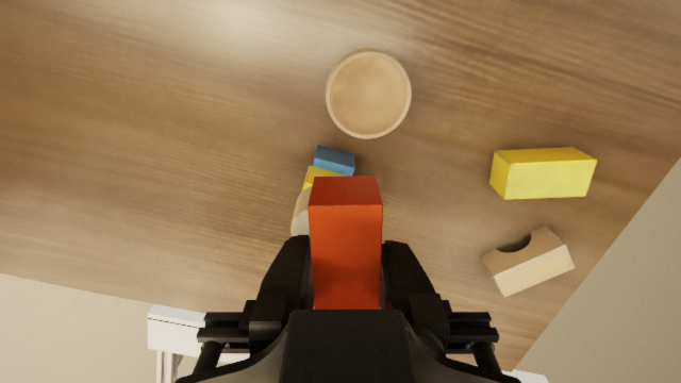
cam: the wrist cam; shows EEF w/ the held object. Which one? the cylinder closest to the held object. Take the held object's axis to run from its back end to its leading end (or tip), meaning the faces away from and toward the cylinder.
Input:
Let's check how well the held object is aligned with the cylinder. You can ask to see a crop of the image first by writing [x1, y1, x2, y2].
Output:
[230, 120, 450, 340]
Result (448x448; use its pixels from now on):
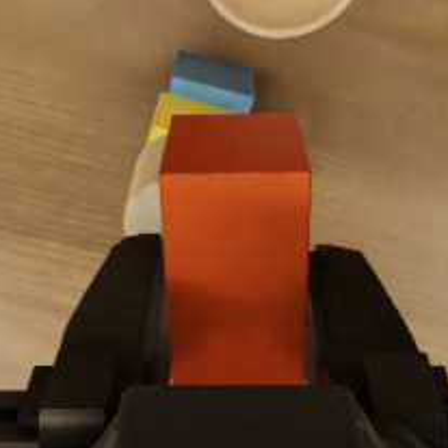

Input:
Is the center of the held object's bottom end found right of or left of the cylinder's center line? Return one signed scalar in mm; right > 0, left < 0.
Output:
15.7

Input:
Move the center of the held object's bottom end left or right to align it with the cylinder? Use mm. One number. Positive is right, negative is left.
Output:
-15.7

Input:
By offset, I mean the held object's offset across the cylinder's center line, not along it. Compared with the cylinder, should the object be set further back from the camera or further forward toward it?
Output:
Further back

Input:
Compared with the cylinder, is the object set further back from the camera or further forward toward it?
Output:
Further forward
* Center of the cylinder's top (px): (176, 226)
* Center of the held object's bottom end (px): (236, 227)
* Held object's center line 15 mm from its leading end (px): (237, 262)
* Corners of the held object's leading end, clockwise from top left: (169, 114), (300, 112), (293, 323), (182, 324)
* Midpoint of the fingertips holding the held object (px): (236, 267)
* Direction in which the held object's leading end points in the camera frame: [0.00, -0.42, 0.91]
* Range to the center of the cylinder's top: 18.3 cm
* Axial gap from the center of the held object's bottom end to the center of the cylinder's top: 16.5 mm
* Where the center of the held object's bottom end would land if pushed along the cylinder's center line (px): (235, 192)
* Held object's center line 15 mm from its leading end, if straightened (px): (236, 264)
